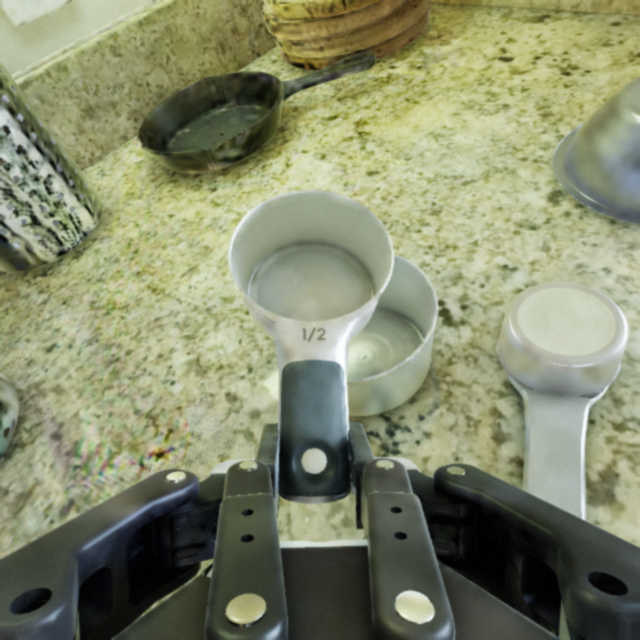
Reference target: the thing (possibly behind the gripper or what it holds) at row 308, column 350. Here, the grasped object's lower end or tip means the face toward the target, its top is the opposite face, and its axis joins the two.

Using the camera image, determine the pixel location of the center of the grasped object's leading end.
(311,292)
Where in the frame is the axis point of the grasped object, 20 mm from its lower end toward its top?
(311,270)
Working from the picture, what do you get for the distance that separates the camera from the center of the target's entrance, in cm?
22.8 cm
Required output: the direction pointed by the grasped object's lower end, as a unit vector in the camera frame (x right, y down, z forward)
[-0.02, 0.48, 0.88]
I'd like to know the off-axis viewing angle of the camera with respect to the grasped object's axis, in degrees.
32
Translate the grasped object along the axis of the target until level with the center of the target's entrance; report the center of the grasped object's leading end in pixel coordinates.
(316,307)
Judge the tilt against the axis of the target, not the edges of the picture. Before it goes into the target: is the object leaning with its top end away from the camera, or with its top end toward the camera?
toward
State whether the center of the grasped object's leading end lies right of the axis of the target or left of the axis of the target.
left
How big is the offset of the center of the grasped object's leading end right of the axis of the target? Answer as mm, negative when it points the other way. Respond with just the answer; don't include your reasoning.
-16.4
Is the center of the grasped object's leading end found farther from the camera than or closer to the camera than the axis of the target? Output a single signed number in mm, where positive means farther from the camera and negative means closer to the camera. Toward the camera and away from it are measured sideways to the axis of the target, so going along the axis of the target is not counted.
8.3
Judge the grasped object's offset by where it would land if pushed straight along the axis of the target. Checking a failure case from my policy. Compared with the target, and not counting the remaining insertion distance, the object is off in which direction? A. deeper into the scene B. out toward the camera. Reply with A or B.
A
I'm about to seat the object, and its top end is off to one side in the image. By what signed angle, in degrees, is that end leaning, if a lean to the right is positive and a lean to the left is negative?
11°
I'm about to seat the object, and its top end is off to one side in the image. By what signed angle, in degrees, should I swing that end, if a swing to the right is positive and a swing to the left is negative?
-11°
